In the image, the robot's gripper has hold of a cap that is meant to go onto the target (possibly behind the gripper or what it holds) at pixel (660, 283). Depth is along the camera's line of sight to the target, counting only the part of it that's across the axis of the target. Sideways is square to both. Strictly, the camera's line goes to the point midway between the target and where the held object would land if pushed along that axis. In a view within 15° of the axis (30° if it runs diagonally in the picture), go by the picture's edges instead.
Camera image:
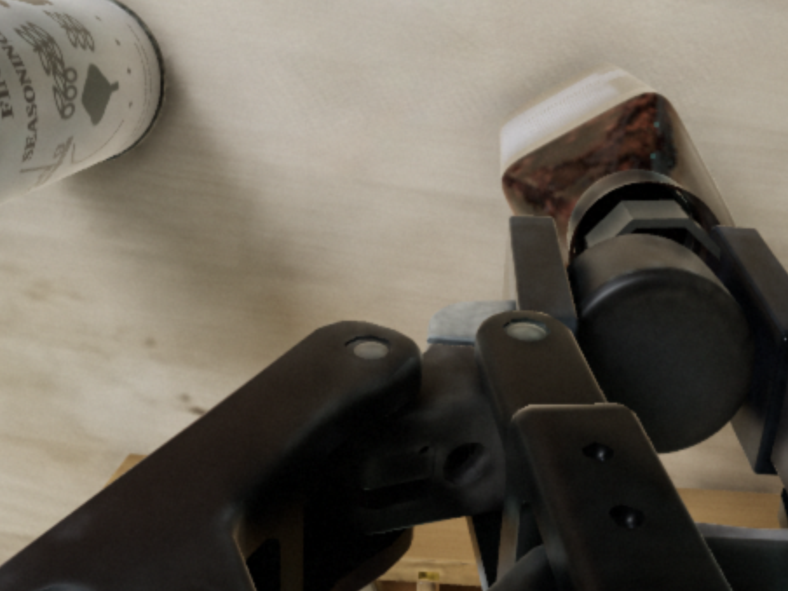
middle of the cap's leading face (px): (634, 317)
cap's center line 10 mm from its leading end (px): (647, 342)
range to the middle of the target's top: 16.6 cm
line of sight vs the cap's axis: 24°
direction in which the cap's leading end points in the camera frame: [0.01, -0.25, 0.97]
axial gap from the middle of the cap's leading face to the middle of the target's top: 3.4 mm
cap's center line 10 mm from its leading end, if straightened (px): (643, 338)
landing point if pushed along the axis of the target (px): (631, 310)
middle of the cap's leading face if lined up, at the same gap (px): (664, 289)
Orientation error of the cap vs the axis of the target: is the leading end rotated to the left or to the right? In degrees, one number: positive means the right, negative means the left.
-1
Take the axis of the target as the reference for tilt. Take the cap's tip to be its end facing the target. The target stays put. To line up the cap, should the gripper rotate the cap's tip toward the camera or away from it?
Rotate the tip 4° away from the camera.
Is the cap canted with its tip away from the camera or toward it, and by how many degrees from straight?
Tip toward the camera, 4°
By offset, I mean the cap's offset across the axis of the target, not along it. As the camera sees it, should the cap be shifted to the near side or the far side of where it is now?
the near side
